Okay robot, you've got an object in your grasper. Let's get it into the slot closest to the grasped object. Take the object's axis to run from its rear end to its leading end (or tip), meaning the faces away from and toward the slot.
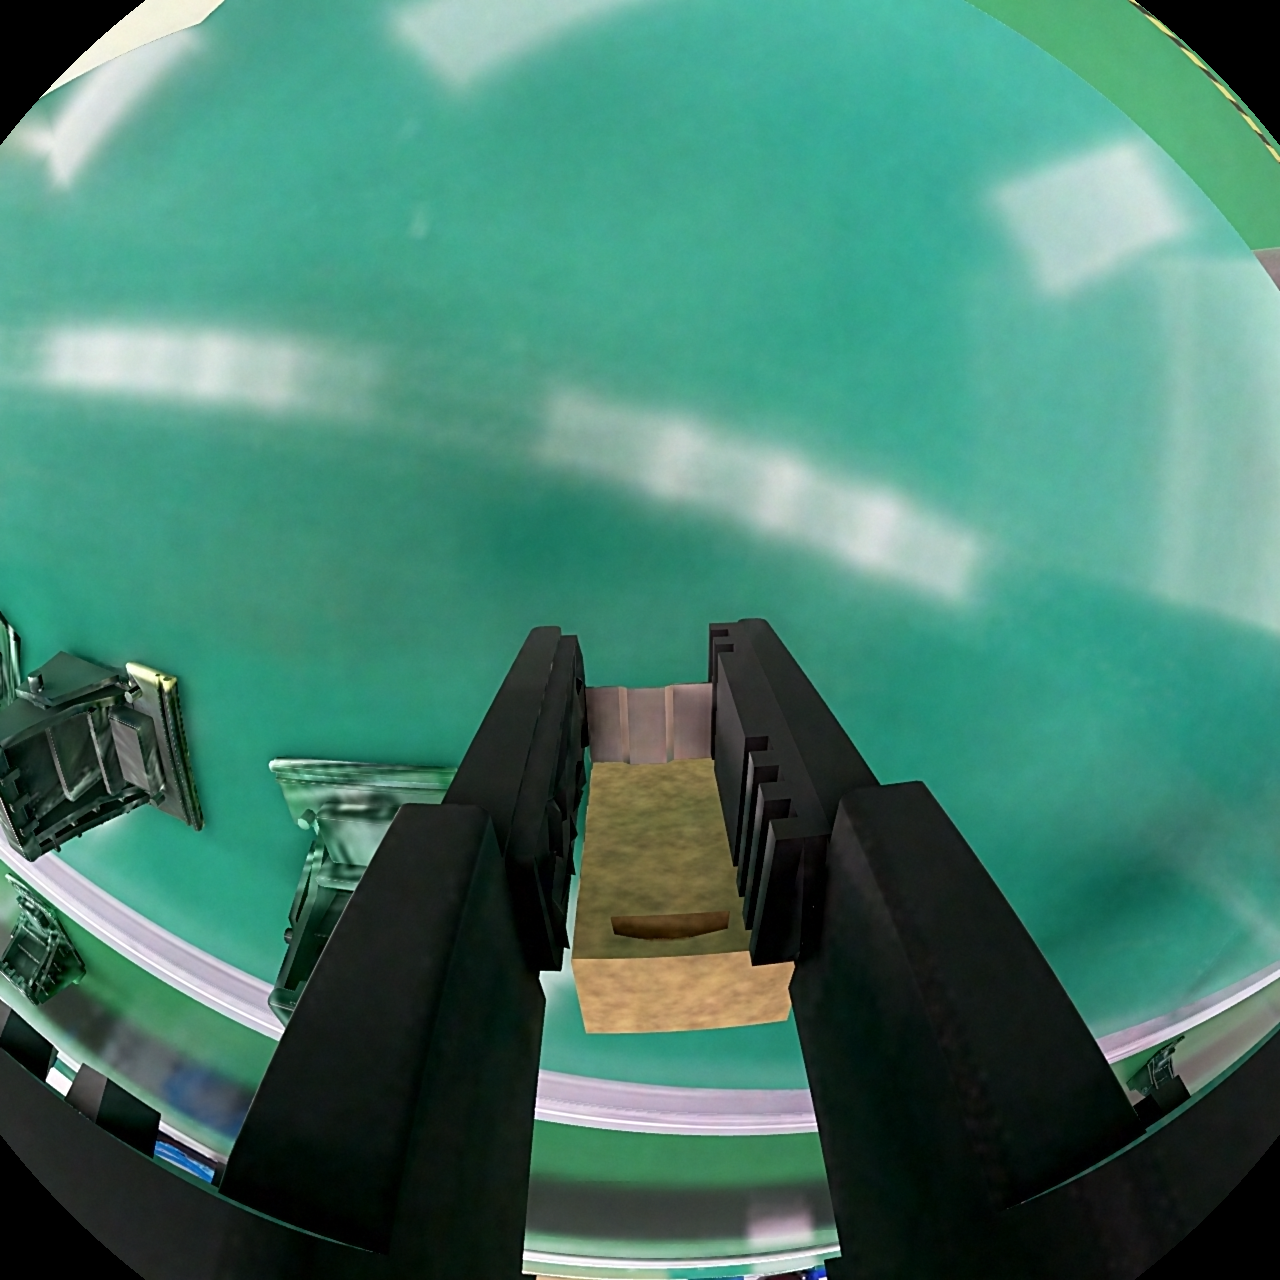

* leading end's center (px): [654, 758]
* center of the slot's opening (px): [671, 926]
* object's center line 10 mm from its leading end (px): [651, 685]
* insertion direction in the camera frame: [0.04, 0.94, 0.34]
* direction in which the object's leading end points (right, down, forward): [0.04, 0.97, 0.25]
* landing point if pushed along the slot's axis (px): [659, 928]
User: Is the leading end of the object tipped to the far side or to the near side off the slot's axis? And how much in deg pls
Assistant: near side, 5°
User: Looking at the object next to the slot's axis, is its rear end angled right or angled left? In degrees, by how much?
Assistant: 0°
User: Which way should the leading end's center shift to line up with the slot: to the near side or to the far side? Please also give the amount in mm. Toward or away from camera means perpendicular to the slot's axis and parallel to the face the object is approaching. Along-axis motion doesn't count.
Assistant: far side, 0.2 mm
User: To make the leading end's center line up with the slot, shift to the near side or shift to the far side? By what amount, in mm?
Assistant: far side, 0.2 mm
